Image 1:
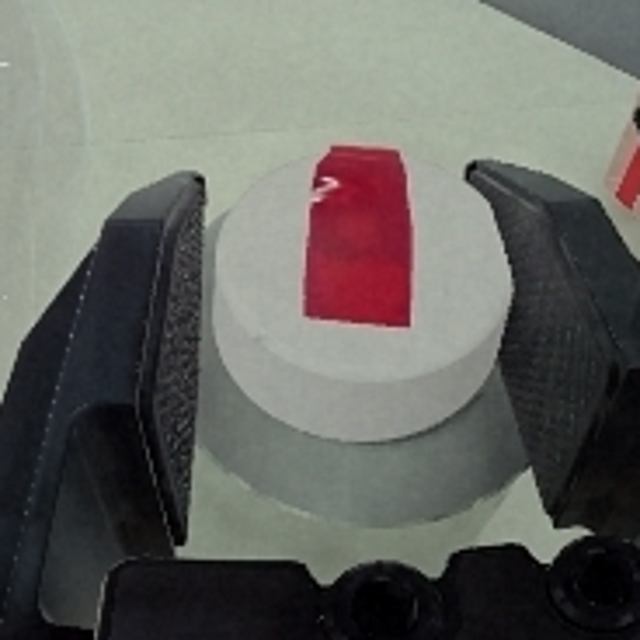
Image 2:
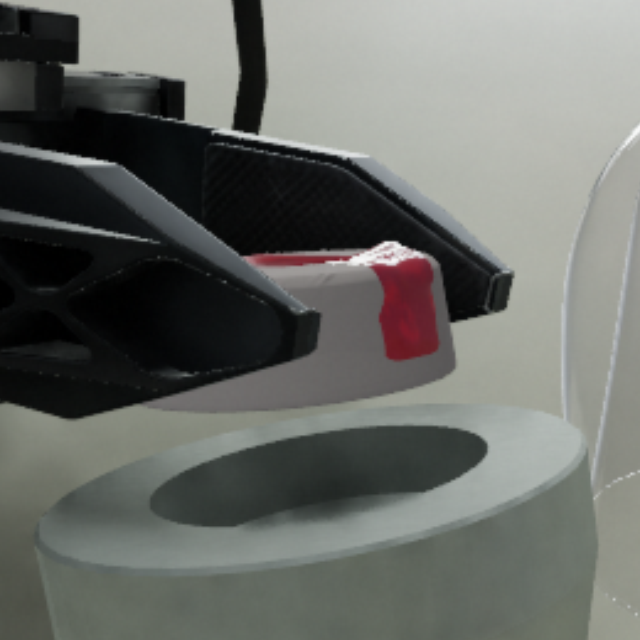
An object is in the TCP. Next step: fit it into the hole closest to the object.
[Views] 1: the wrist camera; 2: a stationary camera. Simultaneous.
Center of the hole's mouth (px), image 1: (371, 323)
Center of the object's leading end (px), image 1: (359, 312)
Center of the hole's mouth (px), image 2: (323, 469)
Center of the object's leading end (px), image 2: (297, 378)
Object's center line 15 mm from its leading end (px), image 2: (285, 261)
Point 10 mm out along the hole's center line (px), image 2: (310, 392)
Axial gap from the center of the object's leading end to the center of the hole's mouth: 10.8 mm
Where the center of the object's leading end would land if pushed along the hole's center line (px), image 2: (310, 460)
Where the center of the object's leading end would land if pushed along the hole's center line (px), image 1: (350, 351)
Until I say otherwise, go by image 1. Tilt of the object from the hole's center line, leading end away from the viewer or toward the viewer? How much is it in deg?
Toward, 1 degree
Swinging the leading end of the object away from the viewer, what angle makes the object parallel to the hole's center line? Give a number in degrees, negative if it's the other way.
1
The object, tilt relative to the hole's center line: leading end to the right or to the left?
Right
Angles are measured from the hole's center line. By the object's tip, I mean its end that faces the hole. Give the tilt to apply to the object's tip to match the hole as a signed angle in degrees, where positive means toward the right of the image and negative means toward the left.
-3°
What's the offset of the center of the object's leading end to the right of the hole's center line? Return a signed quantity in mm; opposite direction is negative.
-2.1
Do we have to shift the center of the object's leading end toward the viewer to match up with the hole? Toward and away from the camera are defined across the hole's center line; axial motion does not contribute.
No
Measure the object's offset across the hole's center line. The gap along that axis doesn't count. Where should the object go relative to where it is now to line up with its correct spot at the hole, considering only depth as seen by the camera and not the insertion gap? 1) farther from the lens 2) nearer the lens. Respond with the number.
1
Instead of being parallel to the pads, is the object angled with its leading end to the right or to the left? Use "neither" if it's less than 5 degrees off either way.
neither
